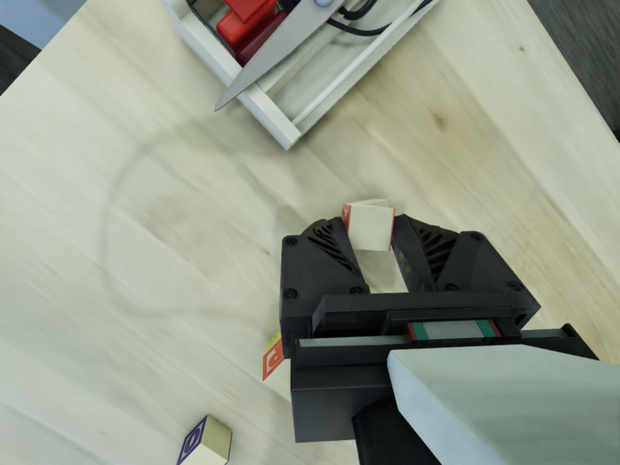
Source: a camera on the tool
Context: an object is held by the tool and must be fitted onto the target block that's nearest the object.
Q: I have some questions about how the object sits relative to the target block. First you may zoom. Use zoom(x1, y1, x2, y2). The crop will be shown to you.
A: zoom(310, 150, 440, 280)
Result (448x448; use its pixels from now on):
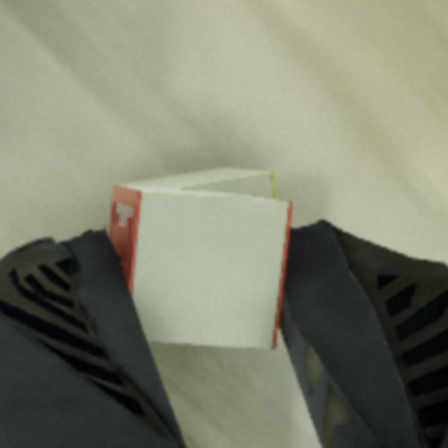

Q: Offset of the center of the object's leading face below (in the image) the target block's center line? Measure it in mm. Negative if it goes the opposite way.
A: +5.1

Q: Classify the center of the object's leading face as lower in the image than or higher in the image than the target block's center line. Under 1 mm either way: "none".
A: Lower

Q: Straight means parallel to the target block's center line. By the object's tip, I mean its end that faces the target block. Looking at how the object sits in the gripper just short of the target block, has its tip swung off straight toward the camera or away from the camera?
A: Its tip has swung 6.0° away from the camera.

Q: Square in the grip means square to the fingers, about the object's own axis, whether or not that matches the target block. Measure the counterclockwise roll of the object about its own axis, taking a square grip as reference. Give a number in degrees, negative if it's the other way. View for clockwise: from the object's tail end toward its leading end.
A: -5.4

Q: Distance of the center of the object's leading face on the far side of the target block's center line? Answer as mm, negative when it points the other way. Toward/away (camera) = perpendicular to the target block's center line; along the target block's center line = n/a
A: -10.4

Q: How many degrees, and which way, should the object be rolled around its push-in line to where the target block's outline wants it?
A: 13.1° counterclockwise.

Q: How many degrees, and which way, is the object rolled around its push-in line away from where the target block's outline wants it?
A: 13.1° clockwise.
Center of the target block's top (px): (218, 245)
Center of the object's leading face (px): (173, 254)
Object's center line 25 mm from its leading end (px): (202, 269)
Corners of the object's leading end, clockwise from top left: (112, 184), (247, 194), (233, 323), (100, 314)
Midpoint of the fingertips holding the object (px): (185, 222)
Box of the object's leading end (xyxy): [100, 184, 247, 323]
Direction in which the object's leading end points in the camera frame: [-0.05, -0.14, 0.99]
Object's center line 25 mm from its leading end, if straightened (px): (215, 270)
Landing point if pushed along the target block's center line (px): (169, 253)
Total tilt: 6.1°
